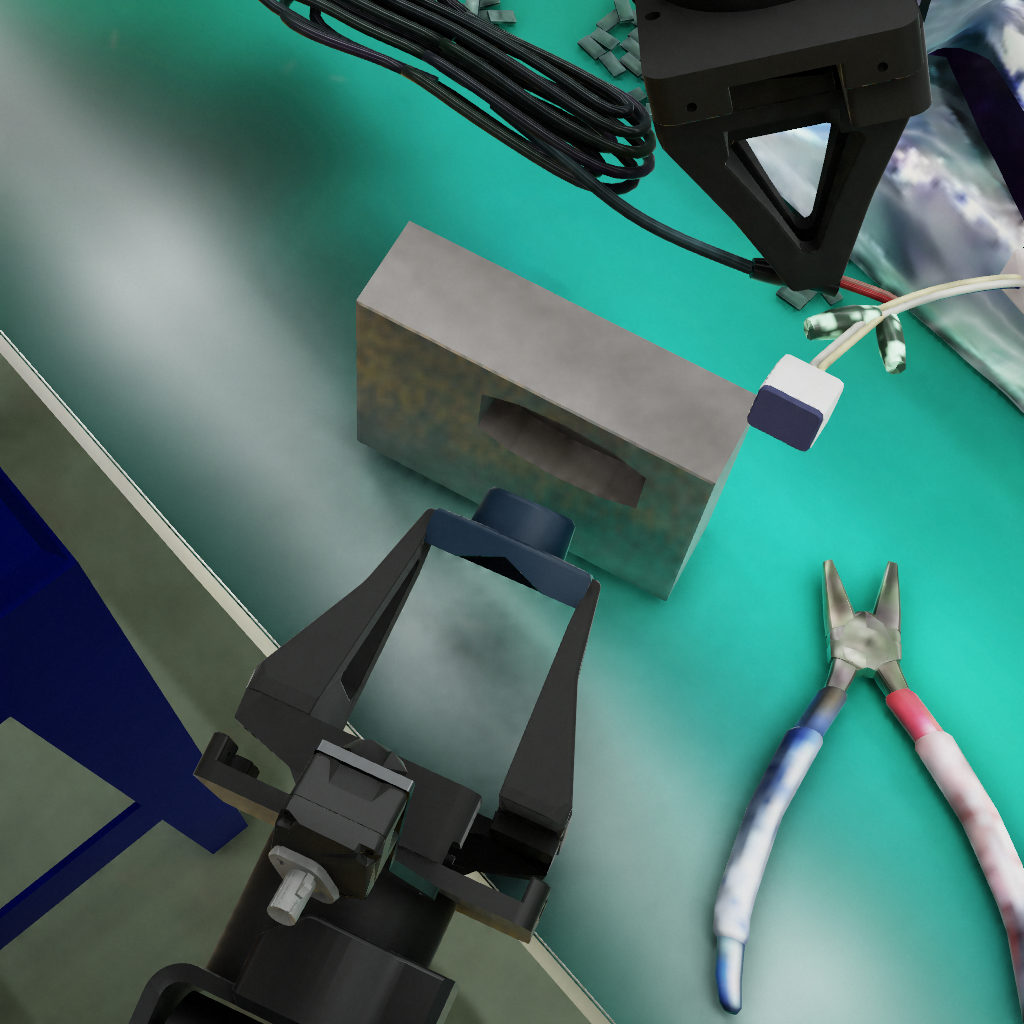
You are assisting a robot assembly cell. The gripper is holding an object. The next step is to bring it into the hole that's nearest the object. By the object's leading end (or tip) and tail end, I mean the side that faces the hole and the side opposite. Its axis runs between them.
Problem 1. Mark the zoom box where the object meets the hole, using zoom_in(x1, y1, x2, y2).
zoom_in(430, 290, 770, 630)
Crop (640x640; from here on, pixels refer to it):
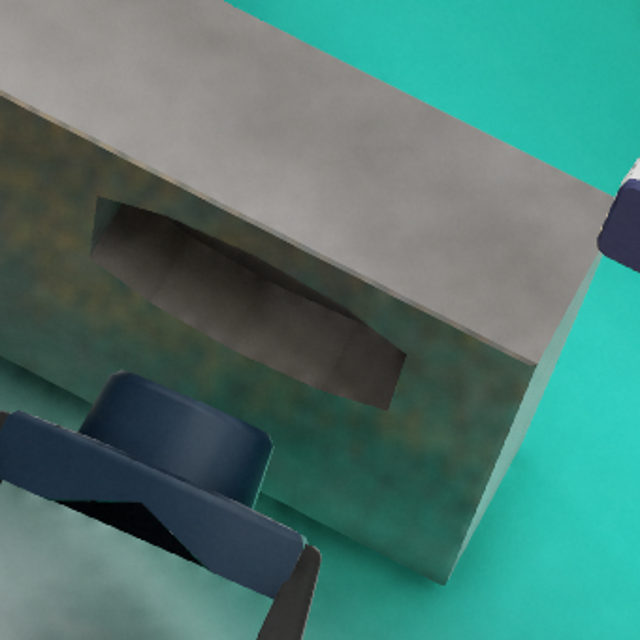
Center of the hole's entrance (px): x=244, y=304
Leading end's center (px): x=196, y=402
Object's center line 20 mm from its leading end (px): x=145, y=518
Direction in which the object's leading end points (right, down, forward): [0.40, -0.91, 0.02]
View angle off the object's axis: 88.1 deg
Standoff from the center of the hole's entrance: 1.79 cm
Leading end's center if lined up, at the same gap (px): x=191, y=393
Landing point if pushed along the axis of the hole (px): x=248, y=313

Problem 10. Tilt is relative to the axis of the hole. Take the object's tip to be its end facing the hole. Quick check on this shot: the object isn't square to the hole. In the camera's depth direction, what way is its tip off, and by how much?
Toward the camera, 21.2°

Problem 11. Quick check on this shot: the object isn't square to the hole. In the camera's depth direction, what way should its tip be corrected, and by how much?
Away from the camera, 21.2°

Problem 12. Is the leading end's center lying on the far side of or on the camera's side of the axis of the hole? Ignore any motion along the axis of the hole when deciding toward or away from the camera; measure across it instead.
Far side

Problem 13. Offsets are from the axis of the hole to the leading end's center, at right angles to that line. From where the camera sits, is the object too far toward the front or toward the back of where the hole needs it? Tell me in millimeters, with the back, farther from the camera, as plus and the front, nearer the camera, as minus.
+2.2 mm

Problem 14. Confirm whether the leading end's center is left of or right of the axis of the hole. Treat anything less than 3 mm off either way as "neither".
neither
